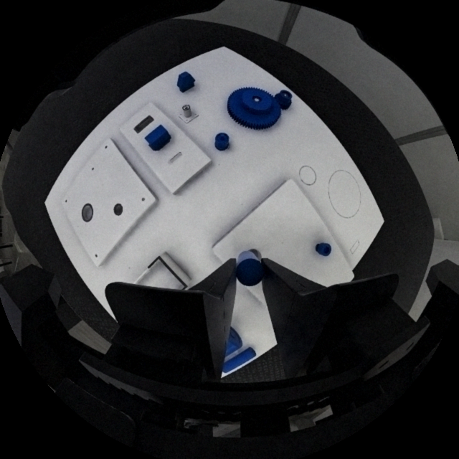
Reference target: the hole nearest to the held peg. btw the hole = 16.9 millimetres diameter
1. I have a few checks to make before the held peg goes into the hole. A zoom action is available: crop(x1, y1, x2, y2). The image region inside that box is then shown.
crop(190, 210, 290, 310)
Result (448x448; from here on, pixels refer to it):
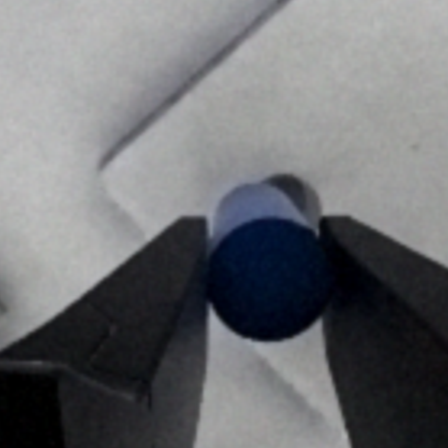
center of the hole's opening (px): [282, 214]
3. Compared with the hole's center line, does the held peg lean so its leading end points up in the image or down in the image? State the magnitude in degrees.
down, 5 degrees
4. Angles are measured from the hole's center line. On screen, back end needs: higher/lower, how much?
Lower, 5°
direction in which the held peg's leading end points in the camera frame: [0.07, 0.04, 1.00]
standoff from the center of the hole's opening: 12 mm
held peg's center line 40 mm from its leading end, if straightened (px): [305, 290]
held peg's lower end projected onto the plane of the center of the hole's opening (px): [245, 211]
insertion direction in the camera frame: [-0.07, -0.05, 1.00]
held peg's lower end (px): [255, 224]
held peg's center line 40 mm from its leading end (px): [266, 267]
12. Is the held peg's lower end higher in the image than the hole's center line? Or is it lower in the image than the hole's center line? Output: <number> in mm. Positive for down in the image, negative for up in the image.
-1
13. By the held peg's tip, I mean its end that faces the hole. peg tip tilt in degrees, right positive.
8
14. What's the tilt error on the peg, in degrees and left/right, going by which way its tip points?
8° right
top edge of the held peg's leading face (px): [256, 182]
